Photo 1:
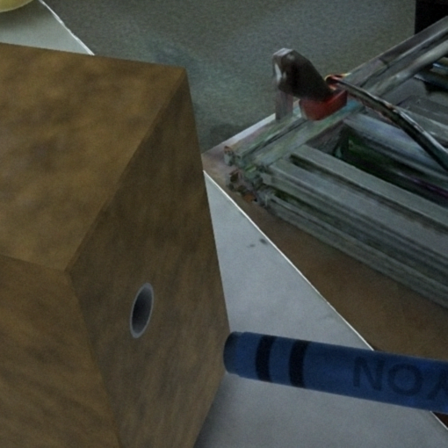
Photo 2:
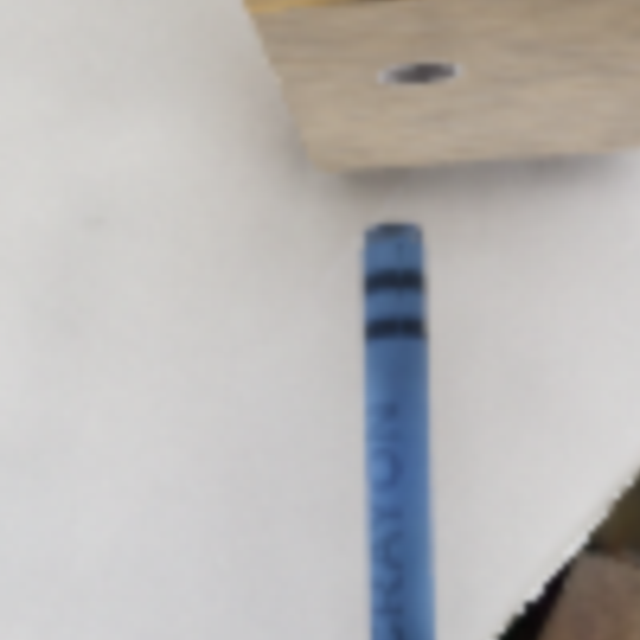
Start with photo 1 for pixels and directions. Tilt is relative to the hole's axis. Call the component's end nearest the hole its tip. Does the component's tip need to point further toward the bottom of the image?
No
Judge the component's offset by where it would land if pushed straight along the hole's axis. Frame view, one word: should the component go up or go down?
up
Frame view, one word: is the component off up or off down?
down
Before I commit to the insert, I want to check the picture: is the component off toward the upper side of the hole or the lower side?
It's off toward the lower side in the picture.
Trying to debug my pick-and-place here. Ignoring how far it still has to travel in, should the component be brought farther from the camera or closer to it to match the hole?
Farther
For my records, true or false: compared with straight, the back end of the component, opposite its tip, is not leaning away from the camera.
True
